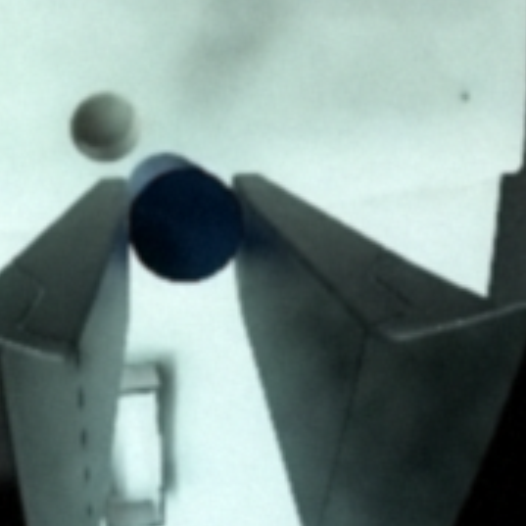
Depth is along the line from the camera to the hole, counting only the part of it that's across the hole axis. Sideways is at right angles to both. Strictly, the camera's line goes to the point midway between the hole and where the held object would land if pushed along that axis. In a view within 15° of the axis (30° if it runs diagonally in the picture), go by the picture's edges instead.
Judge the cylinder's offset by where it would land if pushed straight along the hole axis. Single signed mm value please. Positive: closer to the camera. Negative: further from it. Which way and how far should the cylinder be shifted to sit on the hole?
11.2

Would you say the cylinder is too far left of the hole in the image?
No

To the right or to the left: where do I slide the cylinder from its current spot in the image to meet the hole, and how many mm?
To the left, 4.4 mm

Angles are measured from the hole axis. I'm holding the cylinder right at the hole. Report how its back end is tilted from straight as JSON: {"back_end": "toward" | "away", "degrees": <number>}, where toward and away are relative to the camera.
{"back_end": "toward", "degrees": 15}
